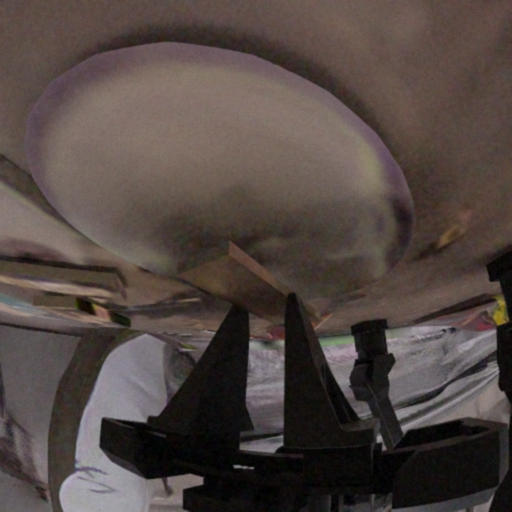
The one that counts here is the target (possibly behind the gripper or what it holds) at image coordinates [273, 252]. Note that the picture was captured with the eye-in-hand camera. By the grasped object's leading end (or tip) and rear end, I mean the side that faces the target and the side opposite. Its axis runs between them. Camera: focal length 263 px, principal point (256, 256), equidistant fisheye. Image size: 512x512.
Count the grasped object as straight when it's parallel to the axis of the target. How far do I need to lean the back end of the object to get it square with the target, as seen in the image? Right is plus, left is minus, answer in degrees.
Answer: 1.5°
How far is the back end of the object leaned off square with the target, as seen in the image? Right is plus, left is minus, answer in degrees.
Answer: -1.5°
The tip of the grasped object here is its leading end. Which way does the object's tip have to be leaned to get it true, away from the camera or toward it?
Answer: Toward
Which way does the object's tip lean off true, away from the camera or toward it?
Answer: Away
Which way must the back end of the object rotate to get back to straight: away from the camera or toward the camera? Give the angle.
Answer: Away from the camera, 3.4°
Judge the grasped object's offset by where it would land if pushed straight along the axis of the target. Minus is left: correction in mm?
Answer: 5.8 mm
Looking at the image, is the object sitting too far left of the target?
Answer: Yes
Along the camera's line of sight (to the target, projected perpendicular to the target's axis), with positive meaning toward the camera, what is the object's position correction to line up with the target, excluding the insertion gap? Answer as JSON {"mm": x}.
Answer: {"mm": 10.1}
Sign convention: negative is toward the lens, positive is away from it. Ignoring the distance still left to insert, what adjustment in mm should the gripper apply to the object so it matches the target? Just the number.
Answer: -10.1
